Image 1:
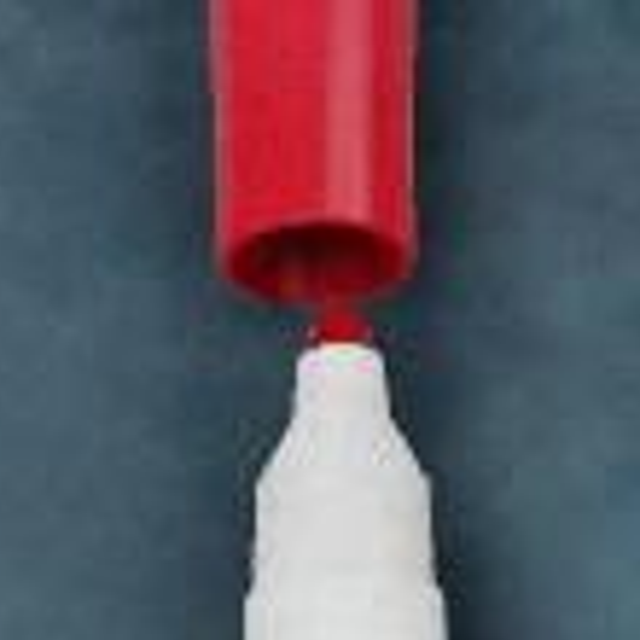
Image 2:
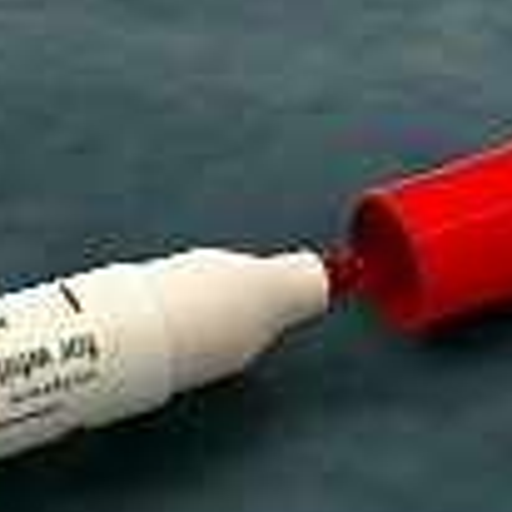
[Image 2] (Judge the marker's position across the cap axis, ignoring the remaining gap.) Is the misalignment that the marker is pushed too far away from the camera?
No
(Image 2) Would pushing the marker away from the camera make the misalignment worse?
No
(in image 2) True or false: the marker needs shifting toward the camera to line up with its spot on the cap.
False
